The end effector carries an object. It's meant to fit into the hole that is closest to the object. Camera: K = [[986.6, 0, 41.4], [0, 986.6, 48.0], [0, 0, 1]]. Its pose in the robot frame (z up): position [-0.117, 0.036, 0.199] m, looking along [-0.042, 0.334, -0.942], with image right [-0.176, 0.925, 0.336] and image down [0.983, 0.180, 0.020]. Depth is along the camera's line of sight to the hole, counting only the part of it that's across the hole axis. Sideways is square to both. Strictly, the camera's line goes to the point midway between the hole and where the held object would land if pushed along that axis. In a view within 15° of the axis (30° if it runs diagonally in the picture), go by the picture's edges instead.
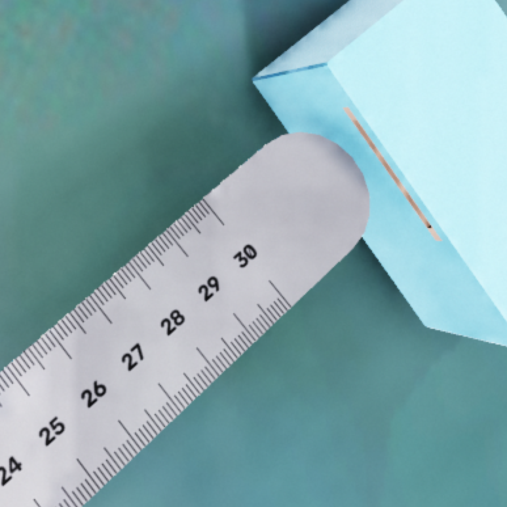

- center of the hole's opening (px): (392, 174)
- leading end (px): (351, 157)
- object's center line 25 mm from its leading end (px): (269, 231)
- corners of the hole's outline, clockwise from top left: (351, 120), (356, 119), (432, 228), (427, 227)
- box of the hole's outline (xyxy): [351, 119, 432, 228]
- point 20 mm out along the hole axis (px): (323, 234)
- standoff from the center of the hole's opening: 3 mm
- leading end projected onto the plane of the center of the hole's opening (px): (361, 148)
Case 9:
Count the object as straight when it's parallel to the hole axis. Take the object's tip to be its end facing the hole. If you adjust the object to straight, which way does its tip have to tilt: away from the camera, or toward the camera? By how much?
Toward the camera, 5 degrees
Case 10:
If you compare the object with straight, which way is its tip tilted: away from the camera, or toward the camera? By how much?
Away from the camera, 5 degrees
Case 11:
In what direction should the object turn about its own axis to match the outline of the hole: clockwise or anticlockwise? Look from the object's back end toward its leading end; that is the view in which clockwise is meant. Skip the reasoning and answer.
clockwise
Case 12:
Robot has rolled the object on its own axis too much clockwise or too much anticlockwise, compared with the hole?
anticlockwise
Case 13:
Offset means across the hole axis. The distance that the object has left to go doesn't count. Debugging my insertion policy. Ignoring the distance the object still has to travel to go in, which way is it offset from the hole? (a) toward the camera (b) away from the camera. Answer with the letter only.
b
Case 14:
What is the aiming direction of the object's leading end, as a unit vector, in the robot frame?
[-0.69, 0.72, -0.09]
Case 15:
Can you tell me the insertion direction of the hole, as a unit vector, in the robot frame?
[-0.71, 0.71, 0.00]
